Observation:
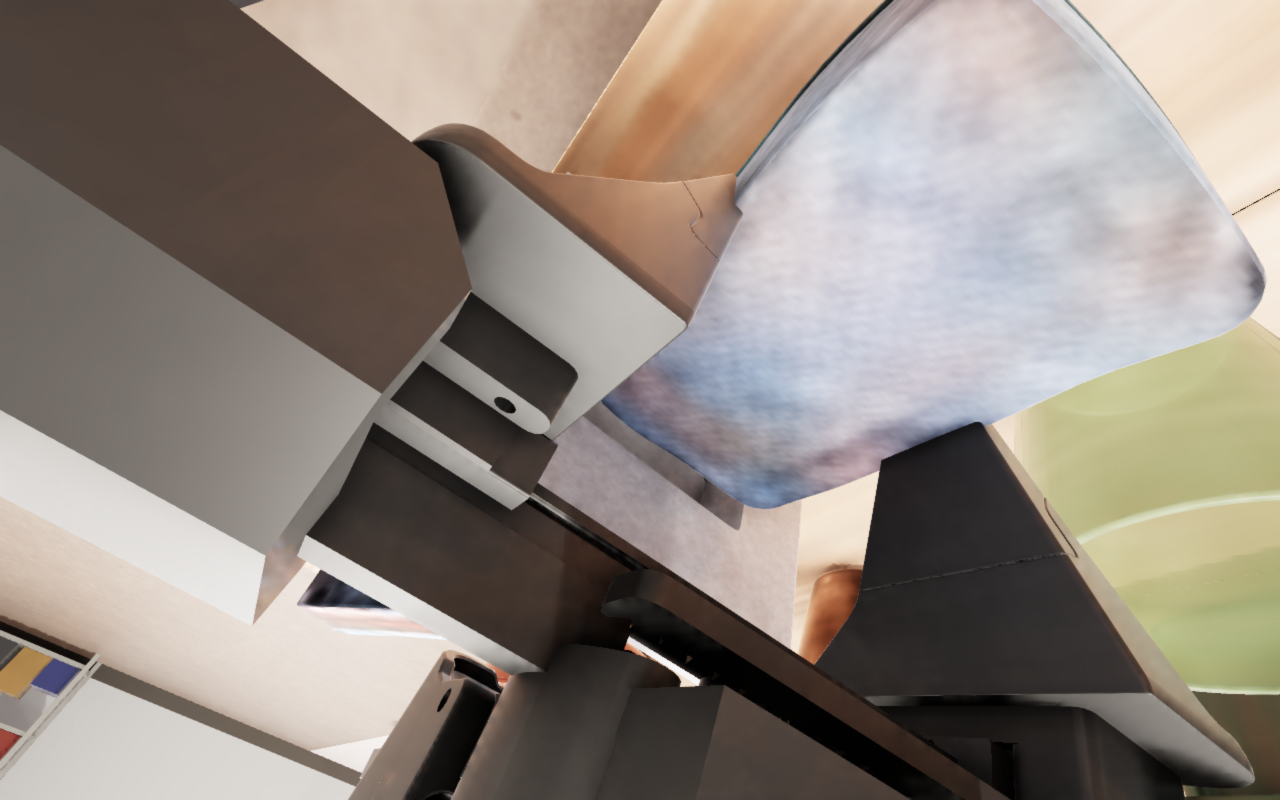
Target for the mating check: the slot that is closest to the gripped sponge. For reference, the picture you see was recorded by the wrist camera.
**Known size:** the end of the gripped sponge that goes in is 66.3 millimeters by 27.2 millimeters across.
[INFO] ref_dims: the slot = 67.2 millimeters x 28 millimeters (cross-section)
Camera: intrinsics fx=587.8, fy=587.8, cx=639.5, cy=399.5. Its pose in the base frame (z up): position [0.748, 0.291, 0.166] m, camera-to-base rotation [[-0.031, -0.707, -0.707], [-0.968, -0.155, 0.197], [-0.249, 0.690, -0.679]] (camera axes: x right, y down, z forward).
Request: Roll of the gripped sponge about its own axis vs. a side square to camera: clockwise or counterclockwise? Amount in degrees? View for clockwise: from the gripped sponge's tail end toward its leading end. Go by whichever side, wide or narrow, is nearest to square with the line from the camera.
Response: counterclockwise, 26 degrees
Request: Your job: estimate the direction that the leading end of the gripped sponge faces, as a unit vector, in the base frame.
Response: [-0.80, 0.60, -0.07]
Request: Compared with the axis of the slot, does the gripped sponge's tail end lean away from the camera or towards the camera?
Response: towards
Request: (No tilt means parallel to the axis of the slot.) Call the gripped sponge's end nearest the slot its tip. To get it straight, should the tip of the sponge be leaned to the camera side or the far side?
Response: Lean it 6° to the camera side.
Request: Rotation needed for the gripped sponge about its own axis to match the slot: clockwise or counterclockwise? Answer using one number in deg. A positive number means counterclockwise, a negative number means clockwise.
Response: 2
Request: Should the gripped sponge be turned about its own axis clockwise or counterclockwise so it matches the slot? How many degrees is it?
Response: counterclockwise, 2 degrees
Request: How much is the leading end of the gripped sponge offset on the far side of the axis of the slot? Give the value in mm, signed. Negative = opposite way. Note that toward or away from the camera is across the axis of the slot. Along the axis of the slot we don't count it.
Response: 4
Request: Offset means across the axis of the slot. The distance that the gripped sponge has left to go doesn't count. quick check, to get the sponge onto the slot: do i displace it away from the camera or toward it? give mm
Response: toward the camera, 4 mm
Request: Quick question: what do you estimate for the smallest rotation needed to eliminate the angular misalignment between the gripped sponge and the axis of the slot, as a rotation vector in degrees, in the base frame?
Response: [3, 3, -5]
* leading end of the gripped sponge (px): [675, 416]
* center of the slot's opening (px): [660, 426]
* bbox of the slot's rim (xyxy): [542, 315, 751, 534]
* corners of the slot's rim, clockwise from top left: [580, 315], [751, 456], [739, 534], [542, 386]
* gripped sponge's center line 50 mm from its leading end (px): [814, 321]
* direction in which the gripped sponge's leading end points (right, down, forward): [-0.54, 0.42, 0.73]
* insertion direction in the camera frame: [-0.63, 0.42, 0.66]
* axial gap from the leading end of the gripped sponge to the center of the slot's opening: 3 mm
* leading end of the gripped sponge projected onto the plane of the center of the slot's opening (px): [669, 420]
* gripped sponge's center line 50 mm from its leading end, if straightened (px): [830, 323]
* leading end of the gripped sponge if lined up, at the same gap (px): [667, 422]
